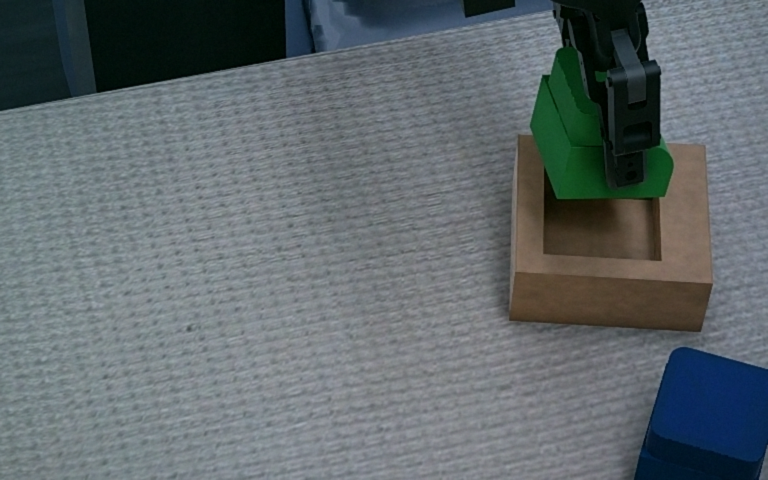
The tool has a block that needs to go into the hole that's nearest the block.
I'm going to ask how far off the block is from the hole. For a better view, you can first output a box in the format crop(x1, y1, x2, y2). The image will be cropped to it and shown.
crop(460, 80, 690, 310)
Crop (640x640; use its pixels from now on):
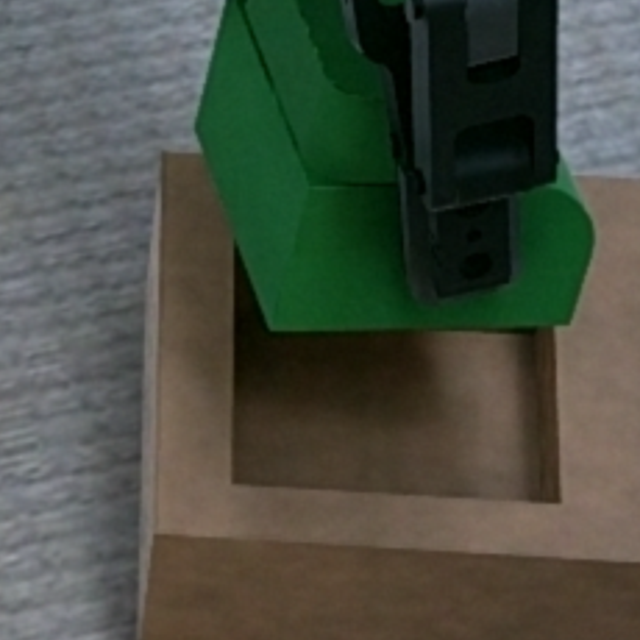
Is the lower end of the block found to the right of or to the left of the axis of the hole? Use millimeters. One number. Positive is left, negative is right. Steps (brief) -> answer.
Leading end at [379, 224], hole at [394, 366]
Gap along the axis ≈ 36.0 mm
Pushed straight in, it lands at [360, 338]
Its miss has a component of 38.2 px left
Scale that way ≈ 4.89 px/mm
Offset = 38.2 / 4.89 = 7.8 mm
So: 7.8
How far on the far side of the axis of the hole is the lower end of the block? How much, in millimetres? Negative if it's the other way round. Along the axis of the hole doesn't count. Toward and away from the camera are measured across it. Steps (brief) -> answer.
Leading end at [379, 224], hole at [394, 366]
Gap along the axis ≈ 36.0 mm
Pushed straight in, it lands at [360, 338]
Its miss has a component of 22.2 px to the far side
Scale that way ≈ 3.75 px/mm
Offset = 22.2 / 3.75 = 5.9 mm
So: 5.9
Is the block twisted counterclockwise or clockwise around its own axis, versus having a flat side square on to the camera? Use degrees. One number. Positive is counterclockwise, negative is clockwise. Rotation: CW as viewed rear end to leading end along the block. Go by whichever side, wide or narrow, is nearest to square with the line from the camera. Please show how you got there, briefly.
Across its leading end, its midline runs from [230, 226] to [525, 222]
Square to the camera, that would run from [228, 183] to [530, 266]
So it's rolled about 26° counterclockwise
So: 26
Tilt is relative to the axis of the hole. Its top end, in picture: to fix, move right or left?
left
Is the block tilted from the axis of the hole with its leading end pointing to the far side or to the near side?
Near side
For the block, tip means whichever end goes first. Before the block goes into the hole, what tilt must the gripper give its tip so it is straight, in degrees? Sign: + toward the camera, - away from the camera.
-11°
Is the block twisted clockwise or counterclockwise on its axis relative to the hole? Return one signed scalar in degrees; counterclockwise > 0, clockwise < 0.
13
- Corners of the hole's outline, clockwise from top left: [234, 233], [552, 251], [561, 504], [231, 484]
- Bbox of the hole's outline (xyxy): [231, 233, 561, 504]
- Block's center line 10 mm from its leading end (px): [390, 186]
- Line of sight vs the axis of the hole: 39°
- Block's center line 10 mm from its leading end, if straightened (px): [384, 192]
